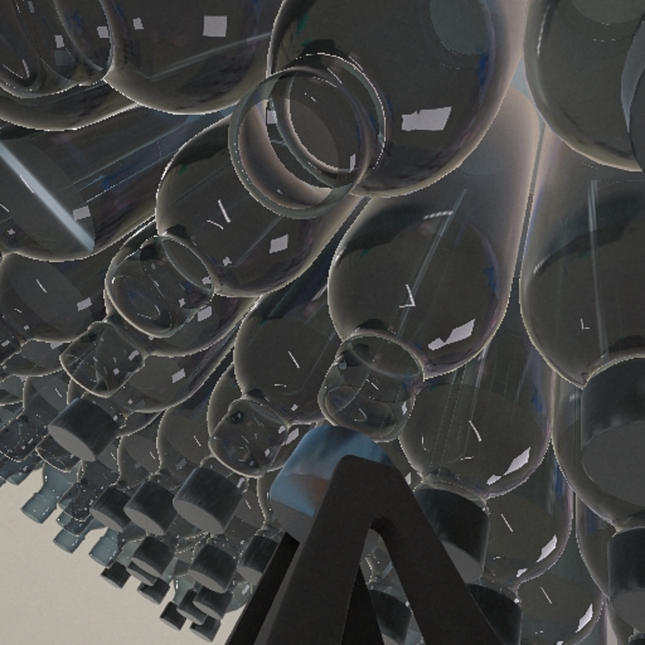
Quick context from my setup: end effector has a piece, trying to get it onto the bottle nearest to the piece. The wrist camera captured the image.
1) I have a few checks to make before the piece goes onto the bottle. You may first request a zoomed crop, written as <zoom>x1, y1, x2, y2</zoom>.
<zoom>250, 360, 450, 560</zoom>
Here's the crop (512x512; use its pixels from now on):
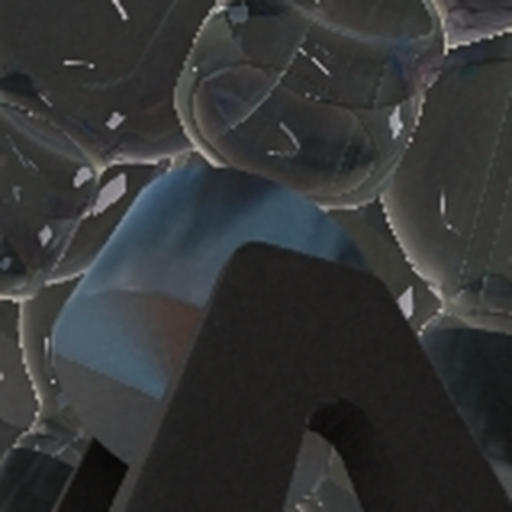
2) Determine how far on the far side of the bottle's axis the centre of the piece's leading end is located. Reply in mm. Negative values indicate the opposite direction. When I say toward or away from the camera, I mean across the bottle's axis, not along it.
+8.4
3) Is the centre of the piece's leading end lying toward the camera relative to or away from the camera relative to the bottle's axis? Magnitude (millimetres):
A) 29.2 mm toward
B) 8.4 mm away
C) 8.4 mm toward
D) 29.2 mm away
B
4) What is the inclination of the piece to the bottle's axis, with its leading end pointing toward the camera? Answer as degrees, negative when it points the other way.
-10
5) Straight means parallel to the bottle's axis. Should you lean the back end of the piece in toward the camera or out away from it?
away
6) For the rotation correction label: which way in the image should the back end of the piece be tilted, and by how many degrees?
Right, 4°
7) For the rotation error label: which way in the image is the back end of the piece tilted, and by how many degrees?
Left, 4°
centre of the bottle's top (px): (281, 134)
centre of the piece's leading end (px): (250, 274)
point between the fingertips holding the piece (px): (238, 338)
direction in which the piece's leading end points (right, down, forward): [0.41, -0.47, 0.78]
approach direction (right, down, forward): [0.39, -0.62, 0.68]
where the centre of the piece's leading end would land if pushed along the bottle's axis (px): (287, 187)
